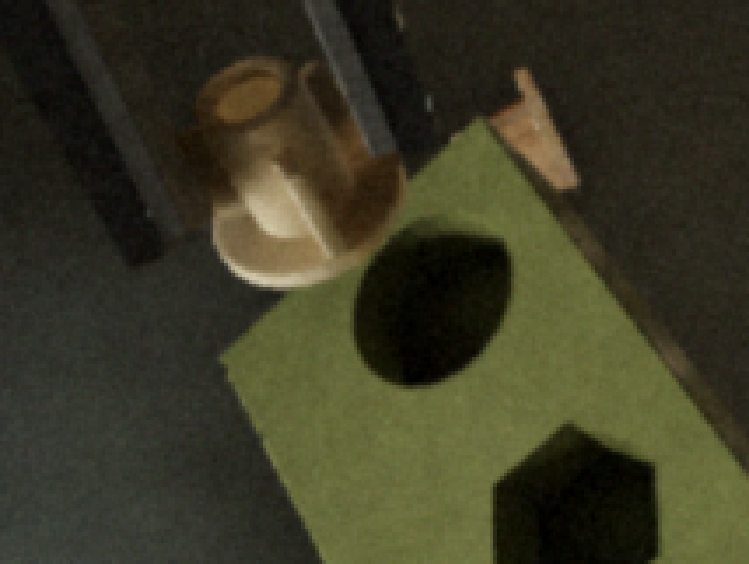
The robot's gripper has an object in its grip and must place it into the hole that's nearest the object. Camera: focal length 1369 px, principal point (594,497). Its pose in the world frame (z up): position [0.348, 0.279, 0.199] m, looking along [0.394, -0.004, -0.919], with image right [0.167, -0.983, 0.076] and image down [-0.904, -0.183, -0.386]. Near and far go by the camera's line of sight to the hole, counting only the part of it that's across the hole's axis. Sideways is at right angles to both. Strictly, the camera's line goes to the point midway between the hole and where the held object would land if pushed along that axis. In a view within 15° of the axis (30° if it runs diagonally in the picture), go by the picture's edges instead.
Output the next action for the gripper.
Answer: Tilt the object's rear end 19° down in the image, pivoting on its leading end. Shift the object 3.6 mm towards the camera. Then slide it straight in.

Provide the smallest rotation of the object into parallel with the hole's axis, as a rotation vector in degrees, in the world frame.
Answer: [-11, -15, 6]

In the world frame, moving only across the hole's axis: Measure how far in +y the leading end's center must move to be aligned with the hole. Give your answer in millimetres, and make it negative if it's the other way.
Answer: -2.7

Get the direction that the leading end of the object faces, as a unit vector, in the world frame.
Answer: [-0.12, -0.33, -0.94]

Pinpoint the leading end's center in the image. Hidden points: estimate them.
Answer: (314,213)

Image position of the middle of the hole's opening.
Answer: (430,297)

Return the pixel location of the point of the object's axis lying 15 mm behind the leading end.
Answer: (259,118)

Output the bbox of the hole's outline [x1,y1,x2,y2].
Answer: [352, 210, 512, 387]

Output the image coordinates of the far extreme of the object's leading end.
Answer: (259,173)

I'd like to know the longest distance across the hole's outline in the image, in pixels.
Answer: 189 px

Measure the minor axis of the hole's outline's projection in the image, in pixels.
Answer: 143 px

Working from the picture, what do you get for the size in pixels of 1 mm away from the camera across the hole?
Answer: 5.8

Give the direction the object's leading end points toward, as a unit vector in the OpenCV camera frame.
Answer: [0.23, 0.53, 0.82]

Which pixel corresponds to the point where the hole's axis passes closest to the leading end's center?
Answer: (330,226)

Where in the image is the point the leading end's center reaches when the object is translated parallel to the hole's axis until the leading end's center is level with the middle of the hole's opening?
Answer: (413,285)

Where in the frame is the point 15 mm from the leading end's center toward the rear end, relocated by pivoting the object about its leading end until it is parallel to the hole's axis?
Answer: (229,152)
